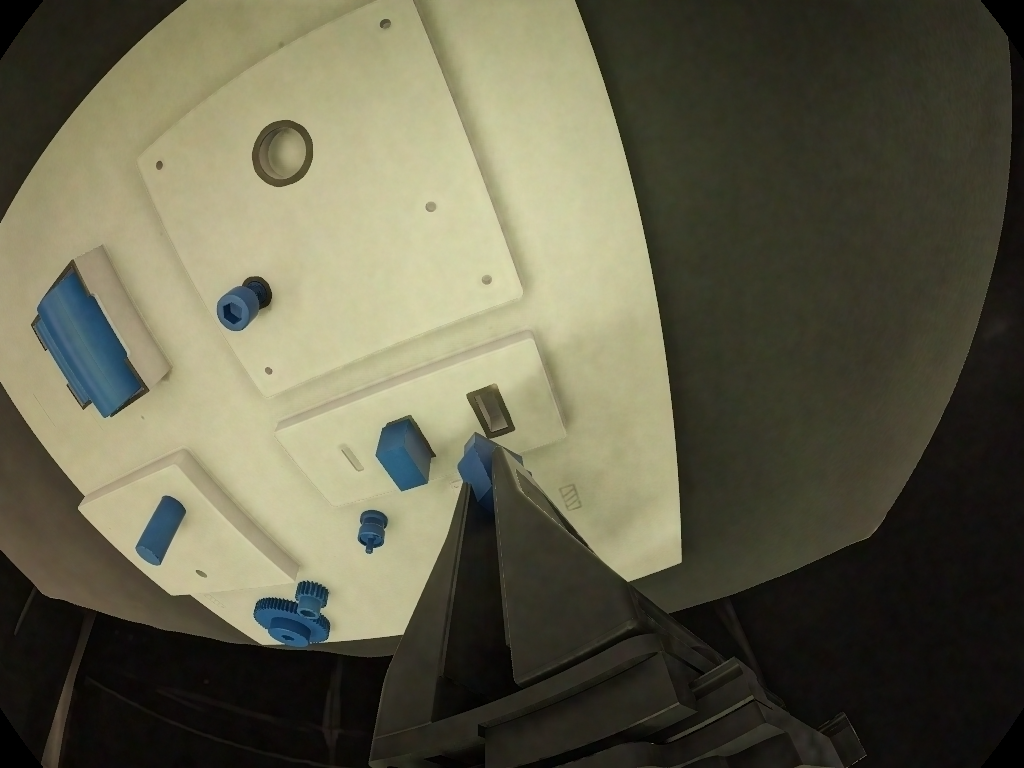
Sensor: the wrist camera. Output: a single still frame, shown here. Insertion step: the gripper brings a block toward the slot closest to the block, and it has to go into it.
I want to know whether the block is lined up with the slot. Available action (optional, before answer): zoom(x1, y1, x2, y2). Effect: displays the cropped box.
zoom(420, 350, 600, 530)
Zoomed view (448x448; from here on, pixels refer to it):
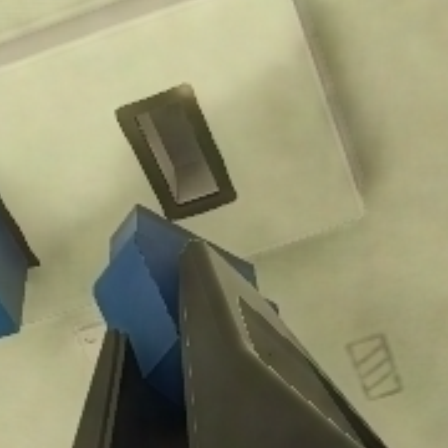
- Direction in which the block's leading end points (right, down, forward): [-0.08, -0.42, 0.91]
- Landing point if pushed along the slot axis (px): (170, 127)
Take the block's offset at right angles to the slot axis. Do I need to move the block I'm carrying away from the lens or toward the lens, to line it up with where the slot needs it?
I need to move it away from the lens.
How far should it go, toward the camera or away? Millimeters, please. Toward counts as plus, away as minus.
-6 mm
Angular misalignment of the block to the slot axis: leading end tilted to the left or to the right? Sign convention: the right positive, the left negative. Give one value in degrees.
1
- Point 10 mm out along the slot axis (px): (183, 196)
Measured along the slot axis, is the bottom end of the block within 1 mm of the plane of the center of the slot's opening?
No
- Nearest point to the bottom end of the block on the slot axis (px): (192, 282)
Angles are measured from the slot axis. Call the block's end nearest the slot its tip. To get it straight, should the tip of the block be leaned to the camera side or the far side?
Lean it 8° to the camera side.
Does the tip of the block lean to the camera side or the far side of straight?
It leans to the far side, by 8°.
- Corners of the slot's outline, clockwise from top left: (133, 116), (179, 100), (221, 194), (177, 208)
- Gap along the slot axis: 29 mm
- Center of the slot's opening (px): (178, 156)
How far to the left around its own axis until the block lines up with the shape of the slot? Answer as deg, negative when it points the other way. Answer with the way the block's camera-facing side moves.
-36
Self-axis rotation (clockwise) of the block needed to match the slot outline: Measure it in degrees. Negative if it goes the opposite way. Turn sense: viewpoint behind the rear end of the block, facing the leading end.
36
